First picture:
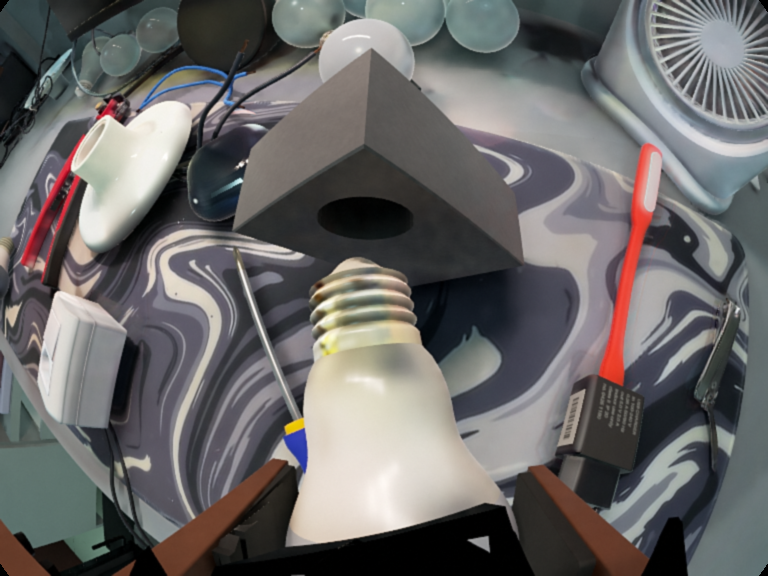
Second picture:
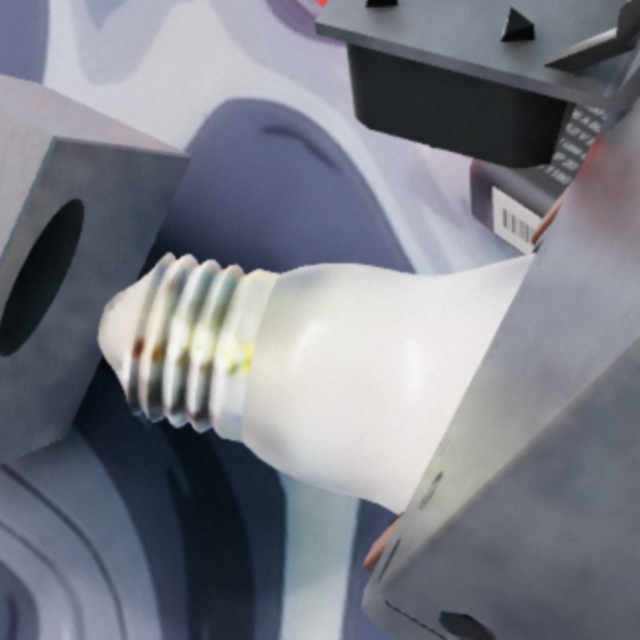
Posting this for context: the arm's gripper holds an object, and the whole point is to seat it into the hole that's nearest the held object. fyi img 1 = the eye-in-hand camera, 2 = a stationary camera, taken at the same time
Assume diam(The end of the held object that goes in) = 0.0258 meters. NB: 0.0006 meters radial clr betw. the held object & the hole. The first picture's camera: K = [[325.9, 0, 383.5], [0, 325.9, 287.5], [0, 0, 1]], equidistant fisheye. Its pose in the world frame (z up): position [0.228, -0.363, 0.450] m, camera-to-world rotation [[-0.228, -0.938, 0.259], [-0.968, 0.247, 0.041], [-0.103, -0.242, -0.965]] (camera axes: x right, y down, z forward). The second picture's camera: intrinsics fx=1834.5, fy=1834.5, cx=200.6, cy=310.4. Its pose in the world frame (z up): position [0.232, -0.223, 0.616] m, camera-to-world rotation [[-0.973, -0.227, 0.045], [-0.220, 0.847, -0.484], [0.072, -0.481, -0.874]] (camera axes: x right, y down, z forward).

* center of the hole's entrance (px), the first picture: (365, 221)
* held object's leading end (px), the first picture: (354, 263)
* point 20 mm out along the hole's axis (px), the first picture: (362, 292)
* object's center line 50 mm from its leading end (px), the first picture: (386, 462)
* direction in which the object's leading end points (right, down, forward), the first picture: [-0.16, -0.91, 0.37]
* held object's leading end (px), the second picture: (105, 323)
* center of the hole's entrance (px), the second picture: (41, 278)
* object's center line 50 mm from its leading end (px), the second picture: (428, 395)
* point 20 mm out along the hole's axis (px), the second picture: (156, 334)
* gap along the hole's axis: 12.4 mm
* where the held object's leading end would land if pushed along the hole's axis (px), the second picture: (34, 288)
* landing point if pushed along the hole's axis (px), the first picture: (357, 220)

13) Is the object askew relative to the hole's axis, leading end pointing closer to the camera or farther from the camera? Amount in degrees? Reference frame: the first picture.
farther, 9°

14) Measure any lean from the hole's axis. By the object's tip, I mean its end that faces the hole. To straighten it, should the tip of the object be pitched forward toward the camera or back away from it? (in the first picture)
The tip should be pitched forward toward the camera.

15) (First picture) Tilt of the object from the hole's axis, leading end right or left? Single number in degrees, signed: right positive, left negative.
-10

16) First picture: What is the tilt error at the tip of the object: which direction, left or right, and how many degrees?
Left, 10°

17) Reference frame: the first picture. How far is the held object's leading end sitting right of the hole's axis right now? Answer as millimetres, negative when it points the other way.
-2.3

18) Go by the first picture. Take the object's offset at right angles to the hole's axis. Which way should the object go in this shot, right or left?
It should go right.

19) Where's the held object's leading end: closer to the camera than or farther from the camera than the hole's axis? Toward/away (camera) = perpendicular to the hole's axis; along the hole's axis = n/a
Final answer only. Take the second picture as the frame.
closer

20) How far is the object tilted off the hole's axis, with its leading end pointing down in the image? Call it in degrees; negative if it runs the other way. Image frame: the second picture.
13

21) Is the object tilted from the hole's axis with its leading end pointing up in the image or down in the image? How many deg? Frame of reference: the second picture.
down, 13°

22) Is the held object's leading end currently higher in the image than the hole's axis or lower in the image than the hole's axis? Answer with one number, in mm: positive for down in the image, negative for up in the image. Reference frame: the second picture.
1.9

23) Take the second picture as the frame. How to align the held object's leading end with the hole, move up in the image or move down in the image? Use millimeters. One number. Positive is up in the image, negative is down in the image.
1.9
